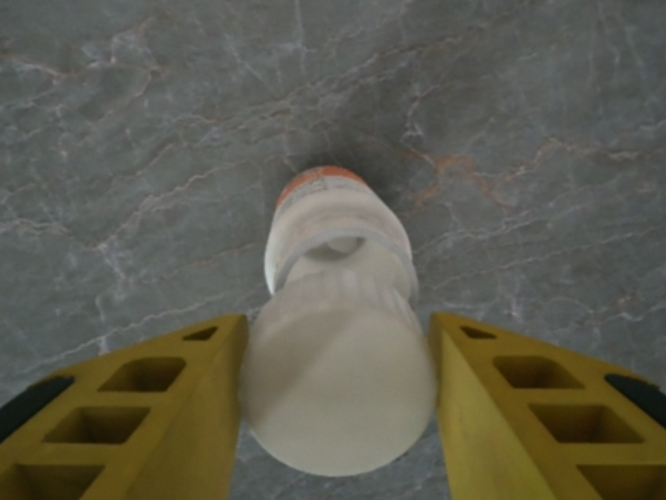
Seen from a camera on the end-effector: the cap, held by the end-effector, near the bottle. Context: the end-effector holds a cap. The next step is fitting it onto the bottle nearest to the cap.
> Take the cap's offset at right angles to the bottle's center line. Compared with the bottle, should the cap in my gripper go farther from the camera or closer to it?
It should go closer to the camera.
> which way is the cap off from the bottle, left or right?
left
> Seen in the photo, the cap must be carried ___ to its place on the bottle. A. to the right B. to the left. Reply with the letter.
A
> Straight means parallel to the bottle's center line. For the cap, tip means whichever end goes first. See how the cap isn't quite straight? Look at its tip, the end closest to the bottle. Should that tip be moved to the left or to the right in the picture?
Left
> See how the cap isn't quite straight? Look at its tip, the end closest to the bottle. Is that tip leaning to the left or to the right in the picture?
Right
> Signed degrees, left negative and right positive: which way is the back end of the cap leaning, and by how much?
-3°
